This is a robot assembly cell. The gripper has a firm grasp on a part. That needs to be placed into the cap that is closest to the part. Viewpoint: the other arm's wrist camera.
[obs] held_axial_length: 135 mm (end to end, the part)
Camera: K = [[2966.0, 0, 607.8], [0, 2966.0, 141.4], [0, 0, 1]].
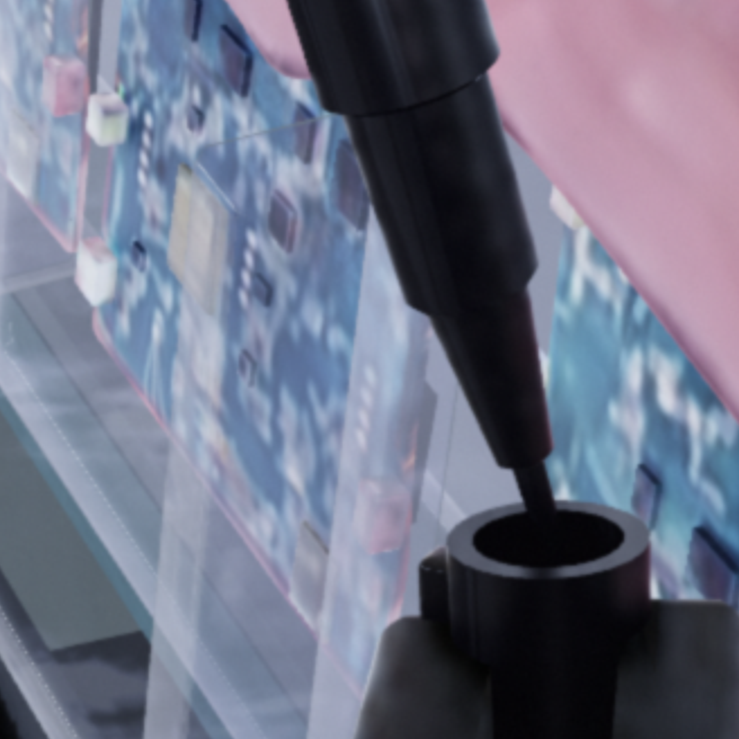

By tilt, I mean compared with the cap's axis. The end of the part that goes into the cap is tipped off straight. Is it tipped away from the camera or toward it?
away
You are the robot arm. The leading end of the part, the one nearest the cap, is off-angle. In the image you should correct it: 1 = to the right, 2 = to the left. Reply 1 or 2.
2
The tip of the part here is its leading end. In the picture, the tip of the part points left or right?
right
